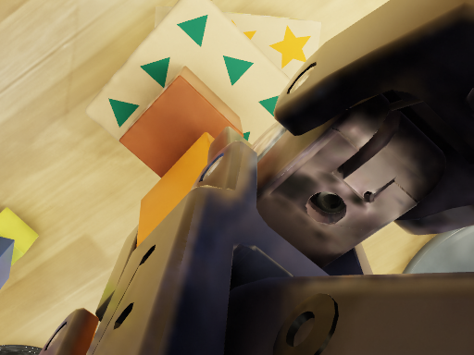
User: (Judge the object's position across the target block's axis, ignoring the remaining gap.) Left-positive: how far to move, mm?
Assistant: 9 mm
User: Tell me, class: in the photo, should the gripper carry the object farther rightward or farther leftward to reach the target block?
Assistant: It should carry it farther leftward.
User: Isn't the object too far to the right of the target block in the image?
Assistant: Yes
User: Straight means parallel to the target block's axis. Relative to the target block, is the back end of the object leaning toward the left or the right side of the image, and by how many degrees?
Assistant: Toward the right side, 6 degrees
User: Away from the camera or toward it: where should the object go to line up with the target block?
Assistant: Toward it
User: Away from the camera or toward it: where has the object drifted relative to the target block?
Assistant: Away from it
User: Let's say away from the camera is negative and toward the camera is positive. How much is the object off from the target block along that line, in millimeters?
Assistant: -11 mm
